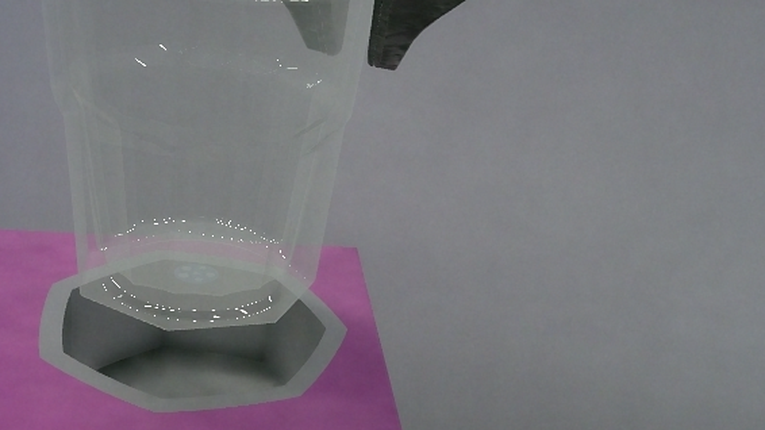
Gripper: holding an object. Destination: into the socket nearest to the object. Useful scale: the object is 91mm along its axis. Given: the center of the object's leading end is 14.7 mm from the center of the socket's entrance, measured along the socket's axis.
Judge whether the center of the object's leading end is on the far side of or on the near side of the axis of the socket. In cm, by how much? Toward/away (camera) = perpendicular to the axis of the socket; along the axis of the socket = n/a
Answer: far side, 0.09 cm
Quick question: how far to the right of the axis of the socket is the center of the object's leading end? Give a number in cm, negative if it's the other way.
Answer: -0.02
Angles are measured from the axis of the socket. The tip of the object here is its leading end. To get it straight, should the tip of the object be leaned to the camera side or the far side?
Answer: Lean it 3.9° to the far side.
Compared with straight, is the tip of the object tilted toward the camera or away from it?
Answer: The tip is tilted 3.9° toward the camera.
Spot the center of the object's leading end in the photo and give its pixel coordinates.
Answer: (196, 278)
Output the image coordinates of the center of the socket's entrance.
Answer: (193, 324)
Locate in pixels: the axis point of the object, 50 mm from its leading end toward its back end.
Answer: (205, 109)
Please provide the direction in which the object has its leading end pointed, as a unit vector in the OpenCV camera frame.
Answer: [-0.15, 0.89, 0.43]
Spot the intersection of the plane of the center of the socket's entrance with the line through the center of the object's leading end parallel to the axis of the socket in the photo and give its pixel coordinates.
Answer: (193, 322)
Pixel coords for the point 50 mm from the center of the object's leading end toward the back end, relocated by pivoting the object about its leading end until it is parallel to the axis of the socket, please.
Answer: (206, 113)
